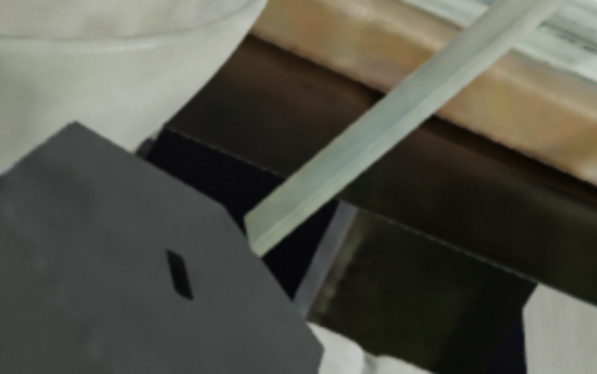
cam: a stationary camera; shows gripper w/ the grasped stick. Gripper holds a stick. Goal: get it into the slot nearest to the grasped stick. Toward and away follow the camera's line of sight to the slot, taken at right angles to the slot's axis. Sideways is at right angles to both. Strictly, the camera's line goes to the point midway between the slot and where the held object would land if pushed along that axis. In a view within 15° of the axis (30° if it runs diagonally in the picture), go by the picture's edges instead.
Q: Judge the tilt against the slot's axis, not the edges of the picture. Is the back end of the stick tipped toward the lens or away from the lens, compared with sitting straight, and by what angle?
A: Away from the lens, 4.1°
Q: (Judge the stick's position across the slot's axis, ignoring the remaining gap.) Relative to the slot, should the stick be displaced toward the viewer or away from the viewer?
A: Toward the viewer
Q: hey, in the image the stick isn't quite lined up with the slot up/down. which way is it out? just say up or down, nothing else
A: down
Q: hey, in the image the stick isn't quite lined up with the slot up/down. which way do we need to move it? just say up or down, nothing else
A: up
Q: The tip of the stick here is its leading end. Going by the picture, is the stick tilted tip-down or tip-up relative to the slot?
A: tip-up
